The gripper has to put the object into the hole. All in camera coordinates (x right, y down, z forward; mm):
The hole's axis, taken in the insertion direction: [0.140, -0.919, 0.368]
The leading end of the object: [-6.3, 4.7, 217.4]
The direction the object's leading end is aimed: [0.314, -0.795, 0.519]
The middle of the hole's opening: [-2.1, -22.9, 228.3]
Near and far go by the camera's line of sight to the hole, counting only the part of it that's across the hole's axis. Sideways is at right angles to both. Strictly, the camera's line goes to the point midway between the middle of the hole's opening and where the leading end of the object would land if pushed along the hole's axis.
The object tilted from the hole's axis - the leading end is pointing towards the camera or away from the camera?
away
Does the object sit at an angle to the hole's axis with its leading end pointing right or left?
right
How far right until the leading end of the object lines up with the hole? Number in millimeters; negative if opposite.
0
